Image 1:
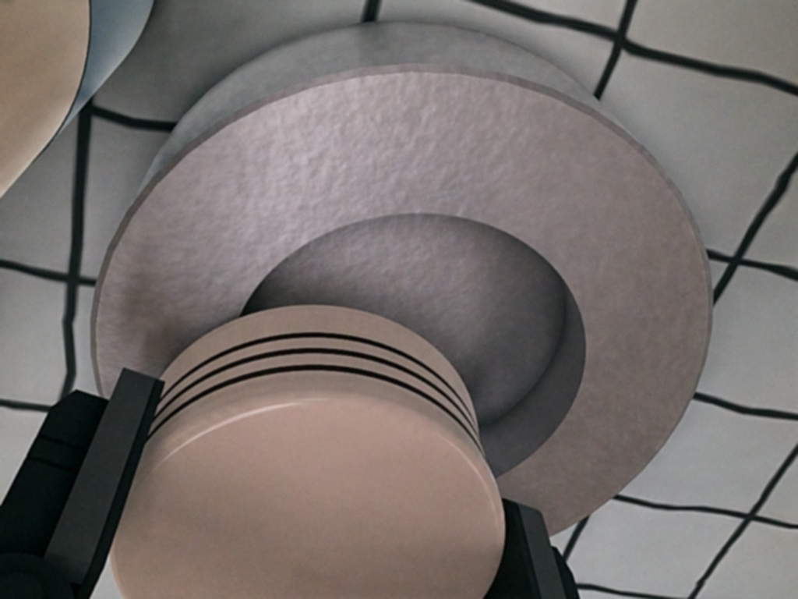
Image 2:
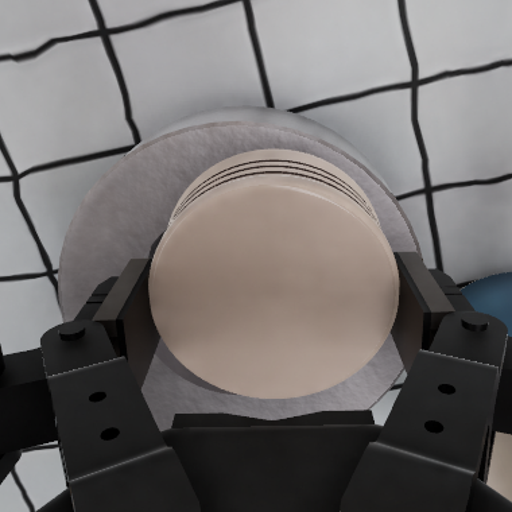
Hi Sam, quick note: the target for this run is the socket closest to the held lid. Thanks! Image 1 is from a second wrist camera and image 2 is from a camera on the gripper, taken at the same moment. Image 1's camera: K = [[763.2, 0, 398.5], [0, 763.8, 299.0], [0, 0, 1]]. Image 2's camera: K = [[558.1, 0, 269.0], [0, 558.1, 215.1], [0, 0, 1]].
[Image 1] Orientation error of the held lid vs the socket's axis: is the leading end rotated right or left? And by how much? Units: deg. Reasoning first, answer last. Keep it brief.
Leading end at [312, 450]
20 mm back along its center line: [312, 527]
If it were straight, that would be at [310, 533]
The difference has a component of 2.3 px right
At about 6.0 px/mm, that's 2.3 / 6.0 = 0.4 mm
Its rear end leans asin(0.4 / 20) = 1° that way, so its leading end points left
Answer: Left, 1°

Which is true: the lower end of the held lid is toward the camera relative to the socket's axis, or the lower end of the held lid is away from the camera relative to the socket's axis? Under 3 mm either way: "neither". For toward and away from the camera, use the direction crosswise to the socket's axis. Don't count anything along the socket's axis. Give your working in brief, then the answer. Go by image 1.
Image 1: leading end at [312, 450], socket at [409, 375]
Image 2: leading end at [273, 252], socket at [241, 305]
Let g be the gap along the axis, d the offset away from image 1's camera, and s the offset to the right in image 1
s ≈ -19.0 mm
In image 1 it looks 11.5 mm out along the axis: 0.61 g + 0.79 d + 0.08 s = 11.5
In image 2 it looks -16.4 mm out along the axis: 0.48 g - 0.69 d + 0.54 s = -16.4
Solving: g = 5.2 mm, d = 12.5 mm
Answer: Away

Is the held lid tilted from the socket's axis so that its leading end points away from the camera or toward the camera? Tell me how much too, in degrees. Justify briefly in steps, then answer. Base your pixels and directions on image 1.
Leading end at [312, 450]
20 mm back along its center line: [312, 527]
If it were straight, that would be at [310, 533]
The difference has a component of 5.1 px toward the camera
At about 4.14 px/mm, that's 5.1 / 4.14 = 1.2 mm
Its rear end leans asin(1.2 / 20) = 3° that way, so its leading end points away from the camera
Answer: Away, 3°
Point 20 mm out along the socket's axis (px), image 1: [420, 448]
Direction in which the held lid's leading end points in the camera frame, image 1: [-0.09, -0.47, 0.88]
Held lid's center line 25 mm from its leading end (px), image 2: [273, 297]
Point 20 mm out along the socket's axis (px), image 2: [236, 339]
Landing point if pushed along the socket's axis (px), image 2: [274, 246]
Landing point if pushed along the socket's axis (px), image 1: [313, 431]
